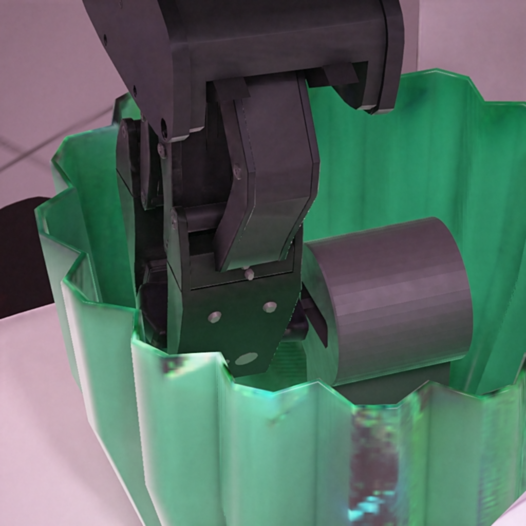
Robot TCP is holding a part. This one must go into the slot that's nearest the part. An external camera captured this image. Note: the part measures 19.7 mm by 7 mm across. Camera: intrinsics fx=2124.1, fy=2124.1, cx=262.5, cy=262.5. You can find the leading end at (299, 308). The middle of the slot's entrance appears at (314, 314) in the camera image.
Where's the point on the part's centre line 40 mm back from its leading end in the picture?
(158, 315)
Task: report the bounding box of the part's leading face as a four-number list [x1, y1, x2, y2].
[287, 276, 312, 339]
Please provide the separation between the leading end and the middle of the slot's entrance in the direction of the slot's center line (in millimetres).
2.5 mm
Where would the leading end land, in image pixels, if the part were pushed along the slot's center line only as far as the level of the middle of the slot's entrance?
(308, 306)
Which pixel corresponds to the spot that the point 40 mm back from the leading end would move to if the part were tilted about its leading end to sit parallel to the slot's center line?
(156, 338)
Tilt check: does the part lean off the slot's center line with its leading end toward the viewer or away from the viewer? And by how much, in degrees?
away, 7 degrees
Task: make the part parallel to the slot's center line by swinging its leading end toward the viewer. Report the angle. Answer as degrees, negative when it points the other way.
7
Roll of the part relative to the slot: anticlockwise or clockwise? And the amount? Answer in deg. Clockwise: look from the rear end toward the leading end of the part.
clockwise, 13 degrees
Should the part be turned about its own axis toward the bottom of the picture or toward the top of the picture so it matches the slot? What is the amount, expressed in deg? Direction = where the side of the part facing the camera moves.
up, 13 degrees
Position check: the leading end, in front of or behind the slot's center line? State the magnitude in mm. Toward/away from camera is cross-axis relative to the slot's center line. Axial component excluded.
behind, 3.8 mm
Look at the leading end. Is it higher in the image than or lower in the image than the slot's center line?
higher
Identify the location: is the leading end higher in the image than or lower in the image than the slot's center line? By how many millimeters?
higher, 2.5 mm
